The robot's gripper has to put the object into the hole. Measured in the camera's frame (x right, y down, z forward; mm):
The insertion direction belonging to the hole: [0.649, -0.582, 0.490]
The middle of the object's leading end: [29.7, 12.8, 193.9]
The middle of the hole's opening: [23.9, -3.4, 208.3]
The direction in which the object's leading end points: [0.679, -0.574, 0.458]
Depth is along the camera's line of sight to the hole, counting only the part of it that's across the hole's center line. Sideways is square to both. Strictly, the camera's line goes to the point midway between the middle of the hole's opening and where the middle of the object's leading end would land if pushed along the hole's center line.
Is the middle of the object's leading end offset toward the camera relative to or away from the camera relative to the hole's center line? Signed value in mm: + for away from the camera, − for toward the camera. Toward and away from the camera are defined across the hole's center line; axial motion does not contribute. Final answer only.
-7
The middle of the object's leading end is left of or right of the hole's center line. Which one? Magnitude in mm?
right, 17 mm
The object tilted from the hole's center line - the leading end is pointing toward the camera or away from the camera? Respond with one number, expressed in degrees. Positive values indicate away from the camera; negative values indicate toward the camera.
-2
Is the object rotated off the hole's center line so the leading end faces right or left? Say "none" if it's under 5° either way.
none
